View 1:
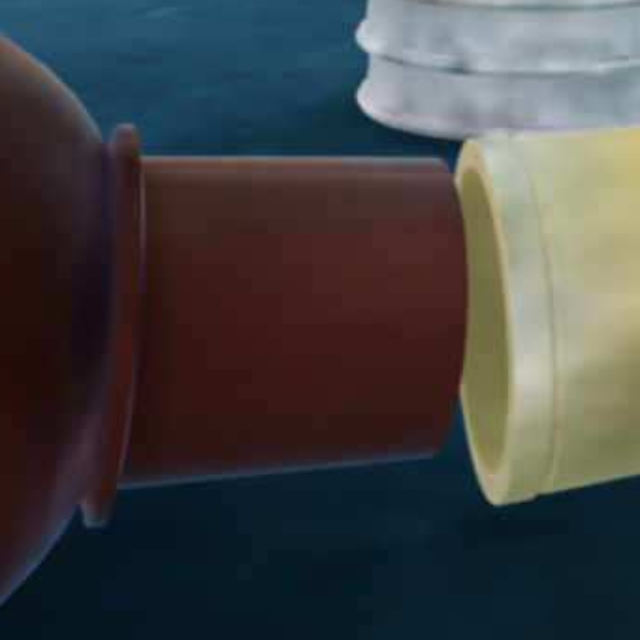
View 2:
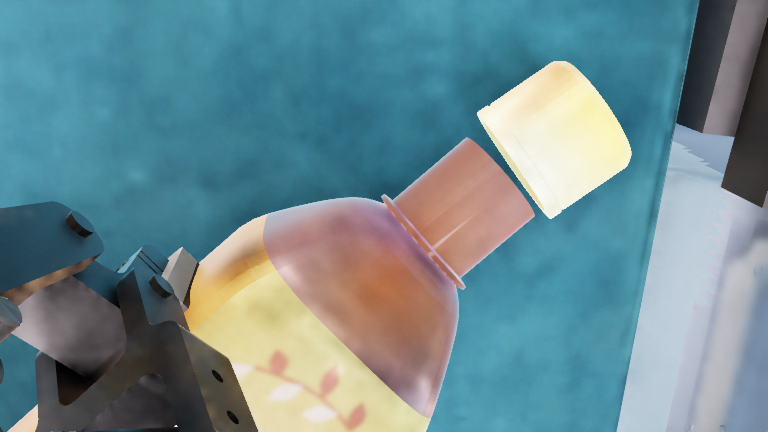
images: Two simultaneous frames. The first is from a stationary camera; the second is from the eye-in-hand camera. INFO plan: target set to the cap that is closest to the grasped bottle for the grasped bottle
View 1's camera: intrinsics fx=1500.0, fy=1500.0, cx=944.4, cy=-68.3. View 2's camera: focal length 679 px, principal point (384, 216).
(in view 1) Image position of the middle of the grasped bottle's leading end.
(430, 304)
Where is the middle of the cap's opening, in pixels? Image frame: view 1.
(479, 317)
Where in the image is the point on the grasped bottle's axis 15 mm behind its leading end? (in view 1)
(239, 315)
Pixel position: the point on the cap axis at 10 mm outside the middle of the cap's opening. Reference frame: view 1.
(356, 335)
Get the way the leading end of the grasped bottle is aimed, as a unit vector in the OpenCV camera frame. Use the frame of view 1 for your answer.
[0.84, 0.08, 0.54]
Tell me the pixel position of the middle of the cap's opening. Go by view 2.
(513, 165)
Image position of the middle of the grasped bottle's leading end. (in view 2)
(500, 176)
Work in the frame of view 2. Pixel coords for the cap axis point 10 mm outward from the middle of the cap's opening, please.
(478, 189)
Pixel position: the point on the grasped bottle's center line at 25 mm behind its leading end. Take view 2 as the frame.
(421, 244)
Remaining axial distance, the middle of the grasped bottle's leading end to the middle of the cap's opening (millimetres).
4 mm
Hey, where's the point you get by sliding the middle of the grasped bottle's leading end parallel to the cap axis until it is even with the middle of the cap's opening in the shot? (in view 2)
(514, 166)
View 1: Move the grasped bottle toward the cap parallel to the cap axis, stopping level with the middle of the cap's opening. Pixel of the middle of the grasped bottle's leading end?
(478, 297)
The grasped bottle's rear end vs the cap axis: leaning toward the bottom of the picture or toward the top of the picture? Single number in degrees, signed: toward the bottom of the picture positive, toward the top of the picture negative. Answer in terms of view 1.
-5
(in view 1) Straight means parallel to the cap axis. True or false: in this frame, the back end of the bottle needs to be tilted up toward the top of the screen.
False
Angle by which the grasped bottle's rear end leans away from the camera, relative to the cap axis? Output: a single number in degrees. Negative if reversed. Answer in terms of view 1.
-7
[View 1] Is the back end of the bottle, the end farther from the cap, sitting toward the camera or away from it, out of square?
Toward the camera
